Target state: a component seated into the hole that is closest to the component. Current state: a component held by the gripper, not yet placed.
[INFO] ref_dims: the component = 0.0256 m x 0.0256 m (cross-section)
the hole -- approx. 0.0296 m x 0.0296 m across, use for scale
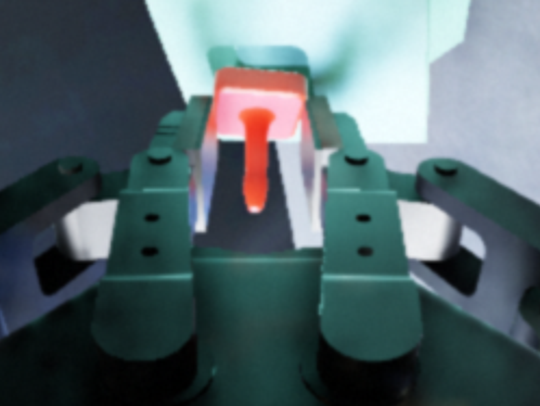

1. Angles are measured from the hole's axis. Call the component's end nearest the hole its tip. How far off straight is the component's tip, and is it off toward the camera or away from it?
5°, toward the camera
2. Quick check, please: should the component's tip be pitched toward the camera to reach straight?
No
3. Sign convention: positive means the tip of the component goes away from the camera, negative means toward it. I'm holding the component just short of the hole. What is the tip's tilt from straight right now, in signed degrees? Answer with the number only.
-5
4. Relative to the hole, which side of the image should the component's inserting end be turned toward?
Right
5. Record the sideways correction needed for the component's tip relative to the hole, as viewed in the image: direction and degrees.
Right, 11°
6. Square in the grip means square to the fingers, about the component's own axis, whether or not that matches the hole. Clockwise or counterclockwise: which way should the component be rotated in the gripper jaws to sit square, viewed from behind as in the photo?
Counterclockwise
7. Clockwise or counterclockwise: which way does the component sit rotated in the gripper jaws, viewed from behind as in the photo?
Clockwise
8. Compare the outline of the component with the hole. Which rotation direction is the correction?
Counterclockwise
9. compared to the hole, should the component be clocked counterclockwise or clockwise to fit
counterclockwise
